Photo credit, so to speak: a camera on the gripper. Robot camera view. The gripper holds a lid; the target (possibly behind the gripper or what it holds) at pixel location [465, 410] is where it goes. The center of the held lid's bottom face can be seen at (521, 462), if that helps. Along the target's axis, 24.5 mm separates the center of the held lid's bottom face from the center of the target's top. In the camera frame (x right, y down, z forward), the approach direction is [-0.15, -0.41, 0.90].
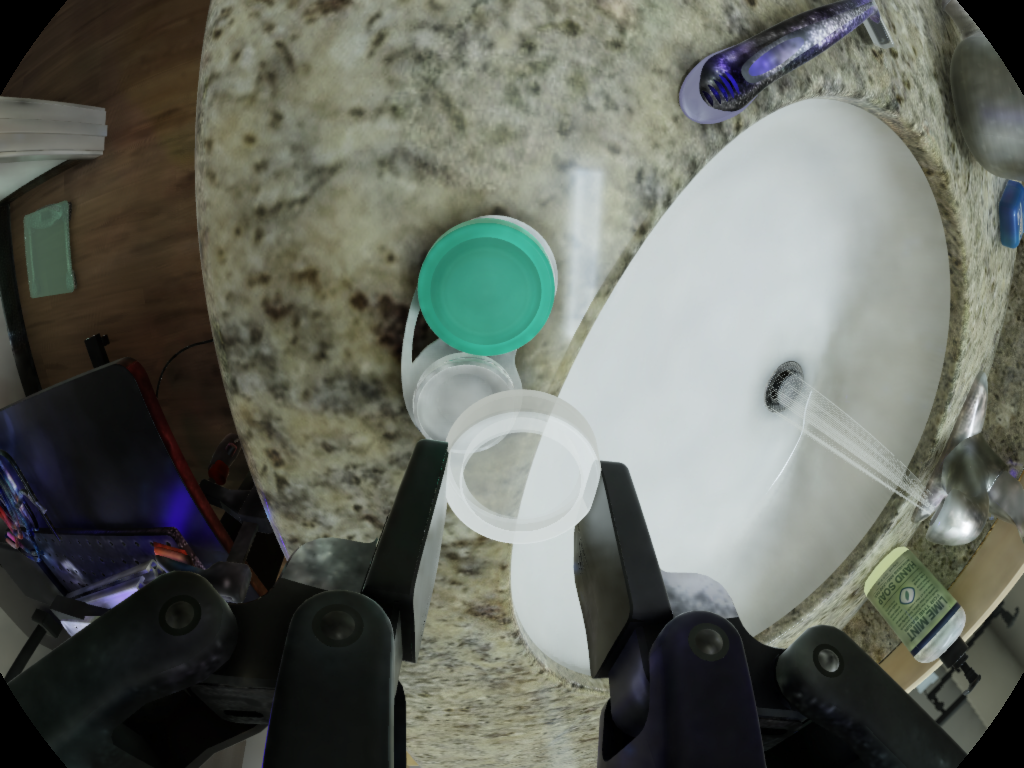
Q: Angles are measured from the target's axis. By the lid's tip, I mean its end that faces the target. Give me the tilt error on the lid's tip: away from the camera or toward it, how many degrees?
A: Away from the camera, 7.2°
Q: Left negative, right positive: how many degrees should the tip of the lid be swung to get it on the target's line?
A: -7.6°
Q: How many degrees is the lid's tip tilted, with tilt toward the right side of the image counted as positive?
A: 7.6°
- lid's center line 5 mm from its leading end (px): (521, 474)
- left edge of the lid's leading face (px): (445, 471)
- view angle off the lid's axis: 29.8°
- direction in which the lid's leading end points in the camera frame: [0.00, -0.32, 0.95]
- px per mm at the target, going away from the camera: 3.5
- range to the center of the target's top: 10.3 cm
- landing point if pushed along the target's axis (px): (505, 406)
